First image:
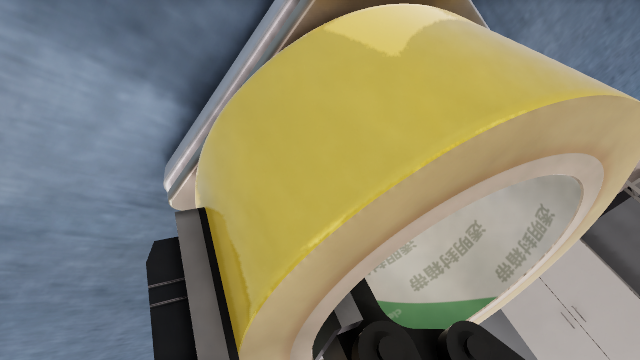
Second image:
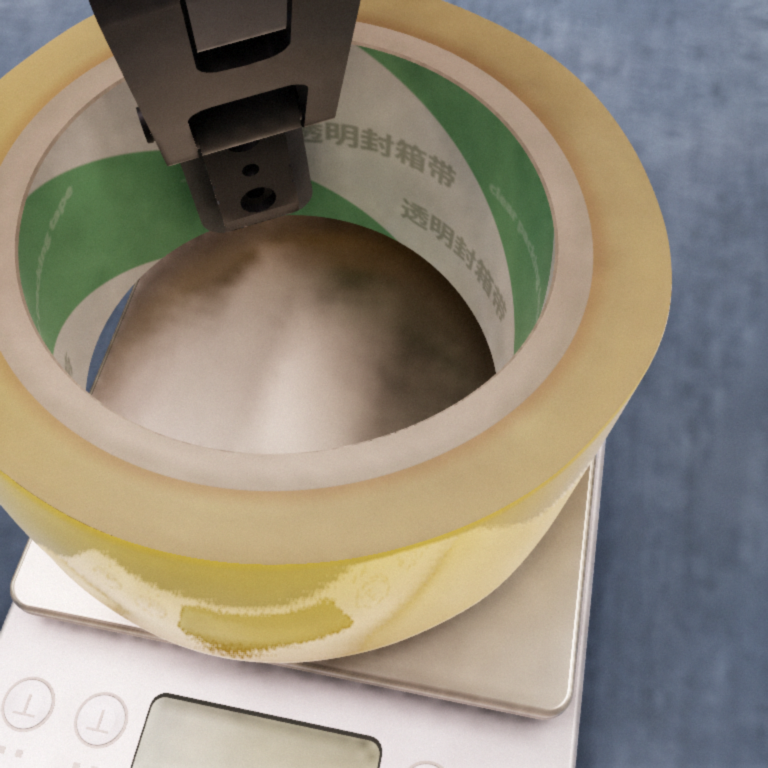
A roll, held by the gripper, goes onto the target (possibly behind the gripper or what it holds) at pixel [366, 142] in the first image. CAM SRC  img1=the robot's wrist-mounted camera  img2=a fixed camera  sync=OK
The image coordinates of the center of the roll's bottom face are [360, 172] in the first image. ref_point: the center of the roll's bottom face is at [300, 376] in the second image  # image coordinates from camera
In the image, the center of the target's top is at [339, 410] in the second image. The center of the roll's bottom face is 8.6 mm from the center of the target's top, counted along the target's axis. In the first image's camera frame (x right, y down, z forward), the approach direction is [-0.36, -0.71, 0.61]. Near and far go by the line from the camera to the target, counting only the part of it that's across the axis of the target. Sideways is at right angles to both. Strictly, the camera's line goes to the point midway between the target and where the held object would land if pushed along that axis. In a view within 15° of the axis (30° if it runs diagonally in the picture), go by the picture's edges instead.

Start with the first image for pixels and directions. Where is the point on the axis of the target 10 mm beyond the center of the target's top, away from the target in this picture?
[379, 162]
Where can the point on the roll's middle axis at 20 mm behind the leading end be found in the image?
[392, 213]
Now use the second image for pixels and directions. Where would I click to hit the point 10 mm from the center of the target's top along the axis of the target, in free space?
[336, 385]
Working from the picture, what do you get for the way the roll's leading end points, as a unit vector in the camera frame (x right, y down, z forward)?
[-0.07, 0.50, 0.86]
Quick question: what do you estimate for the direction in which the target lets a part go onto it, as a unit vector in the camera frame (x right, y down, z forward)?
[0.02, 0.50, 0.87]
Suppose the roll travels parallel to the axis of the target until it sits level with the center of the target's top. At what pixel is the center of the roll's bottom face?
[305, 398]
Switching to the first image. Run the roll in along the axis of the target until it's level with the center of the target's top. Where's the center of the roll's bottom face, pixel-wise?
[350, 156]
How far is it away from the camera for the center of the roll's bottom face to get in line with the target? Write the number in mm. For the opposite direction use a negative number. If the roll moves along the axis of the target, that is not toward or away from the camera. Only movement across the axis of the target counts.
-1.2
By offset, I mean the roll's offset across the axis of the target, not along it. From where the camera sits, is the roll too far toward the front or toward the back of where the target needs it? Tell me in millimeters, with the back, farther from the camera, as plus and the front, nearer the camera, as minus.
+1.2 mm
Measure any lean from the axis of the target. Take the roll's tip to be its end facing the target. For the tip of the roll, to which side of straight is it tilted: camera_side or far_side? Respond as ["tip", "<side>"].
["tip", "far_side"]
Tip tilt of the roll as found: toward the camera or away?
As found, the tip is tilted 3° away from the camera.
